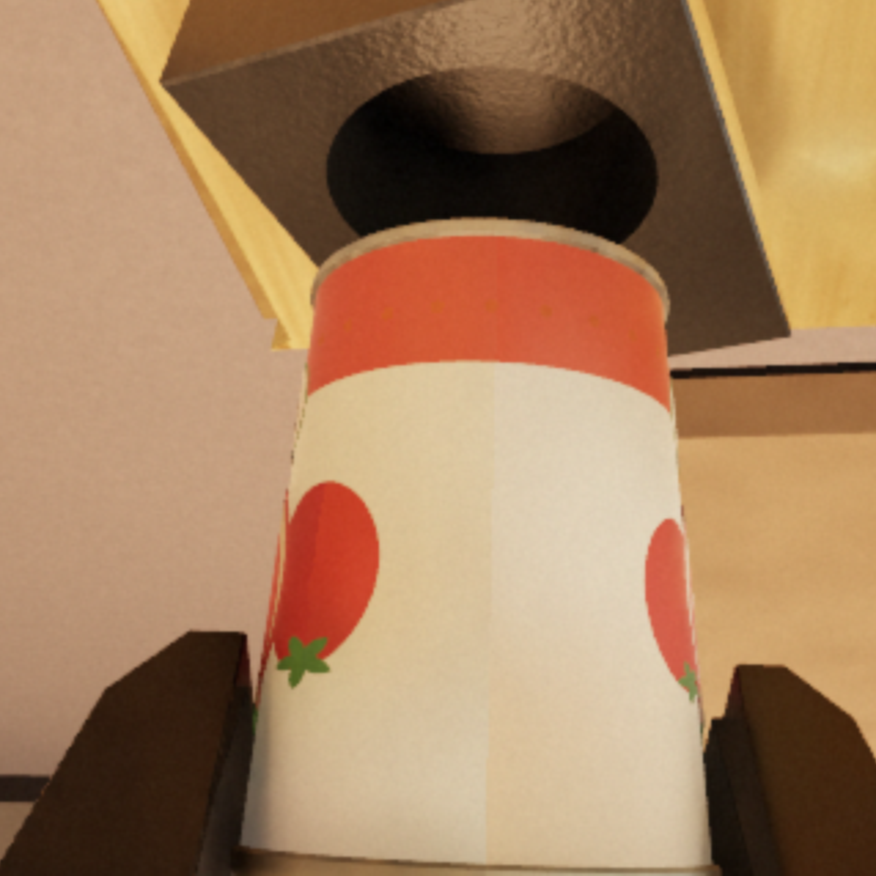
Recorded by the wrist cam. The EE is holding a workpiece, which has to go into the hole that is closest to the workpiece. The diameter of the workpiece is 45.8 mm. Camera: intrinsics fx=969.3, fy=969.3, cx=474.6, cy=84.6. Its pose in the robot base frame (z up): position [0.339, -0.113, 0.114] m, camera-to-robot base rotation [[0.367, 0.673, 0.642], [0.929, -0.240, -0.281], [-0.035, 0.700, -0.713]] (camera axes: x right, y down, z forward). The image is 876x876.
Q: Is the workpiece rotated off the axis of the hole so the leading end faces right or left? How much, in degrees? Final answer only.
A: 0 degrees
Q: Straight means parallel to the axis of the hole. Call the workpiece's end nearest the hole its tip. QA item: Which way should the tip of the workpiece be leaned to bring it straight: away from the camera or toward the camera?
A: The tip should be leaned 9° away from the camera.
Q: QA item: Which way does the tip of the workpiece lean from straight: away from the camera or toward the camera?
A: The tip leans 9° toward the camera.
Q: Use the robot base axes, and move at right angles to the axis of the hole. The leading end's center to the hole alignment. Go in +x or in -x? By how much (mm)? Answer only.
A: +x, 0.2 mm
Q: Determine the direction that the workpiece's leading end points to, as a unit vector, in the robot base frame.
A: [-0.15, 0.06, -0.99]
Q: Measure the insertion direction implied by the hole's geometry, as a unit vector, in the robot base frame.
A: [0.00, 0.00, -1.00]
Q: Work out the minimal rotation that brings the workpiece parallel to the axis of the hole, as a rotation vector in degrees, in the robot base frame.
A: [-3, -9, 0]
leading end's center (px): [488, 301]
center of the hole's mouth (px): [491, 186]
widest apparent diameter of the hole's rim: 332 px
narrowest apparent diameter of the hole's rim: 212 px
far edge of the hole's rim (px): [488, 281]
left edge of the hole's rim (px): [326, 181]
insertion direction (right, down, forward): [0.04, -0.70, 0.71]
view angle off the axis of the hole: 50 degrees
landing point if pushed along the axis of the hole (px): [492, 185]
